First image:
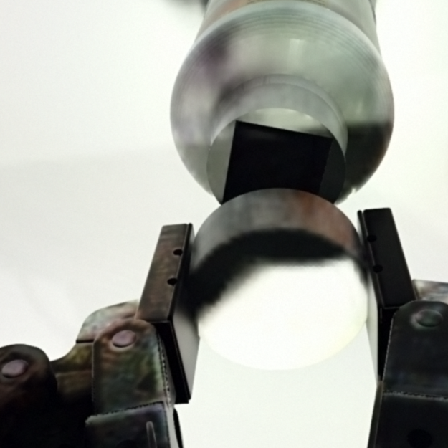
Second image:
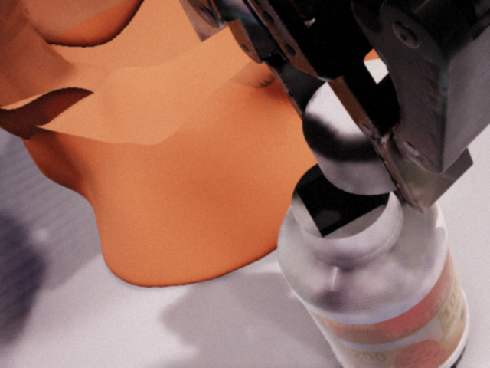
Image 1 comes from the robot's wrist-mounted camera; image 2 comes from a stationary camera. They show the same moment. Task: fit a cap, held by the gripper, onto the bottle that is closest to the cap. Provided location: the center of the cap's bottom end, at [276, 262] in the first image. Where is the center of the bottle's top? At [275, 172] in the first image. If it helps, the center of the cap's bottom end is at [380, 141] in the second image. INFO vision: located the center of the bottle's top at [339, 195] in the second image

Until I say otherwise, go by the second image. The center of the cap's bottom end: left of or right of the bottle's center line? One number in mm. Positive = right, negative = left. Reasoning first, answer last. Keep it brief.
Leading end at [380, 141], bottle at [339, 195]
Gap along the axis ≈ 8.2 mm
Pushed straight on, it lands at [386, 157]
Its miss has a component of 57.4 px right
Scale that way ≈ 3.31 px/mm
Offset = 57.4 / 3.31 = 17.3 mm
Answer: +17.3
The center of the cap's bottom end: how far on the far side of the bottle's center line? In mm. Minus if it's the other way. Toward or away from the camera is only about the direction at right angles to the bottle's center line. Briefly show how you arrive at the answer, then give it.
The second image: leading end at [380, 141], bottle at [339, 195]
The first image: leading end at [276, 262], bottle at [275, 172]
Let g be the gap along the axis, d the offset away from the second image's camera, and s the offset to the right in the second image
s ≈ 17.3 mm
In the second image it looks 9.7 mm out along the axis: 0.6 g + 0.8 d - 0.05 s = 9.7
In the first image it looks 2.1 mm across the axis (right is positive): 0.96 d - 0.27 s = 2.1
Solving: g = 8.2 mm, d = 7.1 mm
Answer: +7.1
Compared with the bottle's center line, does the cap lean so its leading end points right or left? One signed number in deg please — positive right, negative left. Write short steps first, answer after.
Leading end at [380, 141]
10 mm back along its center line: [371, 119]
If it were straight, that would be at [373, 120]
The difference has a component of 1.5 px left
At about 3.52 px/mm, that's 1.5 / 3.52 = 0.4 mm
Its rear end leans asin(0.4 / 10) = 2° that way, so its leading end points right
Answer: +2
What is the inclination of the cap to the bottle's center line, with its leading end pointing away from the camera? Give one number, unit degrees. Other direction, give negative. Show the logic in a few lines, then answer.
If it were straight, the cap would be seen about 39° from end-on
It's seen about 43° from end-on
Its rear end leans 43 - 39 = 4° farther from the camera, so its leading end points closer to the camera
Answer: -4
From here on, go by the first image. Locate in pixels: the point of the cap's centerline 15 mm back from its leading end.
[277, 304]
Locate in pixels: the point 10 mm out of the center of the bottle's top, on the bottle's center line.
[273, 197]
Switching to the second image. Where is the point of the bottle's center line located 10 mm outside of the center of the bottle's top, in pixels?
[331, 176]
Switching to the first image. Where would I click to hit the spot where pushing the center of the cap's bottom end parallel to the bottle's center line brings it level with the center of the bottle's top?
[277, 241]
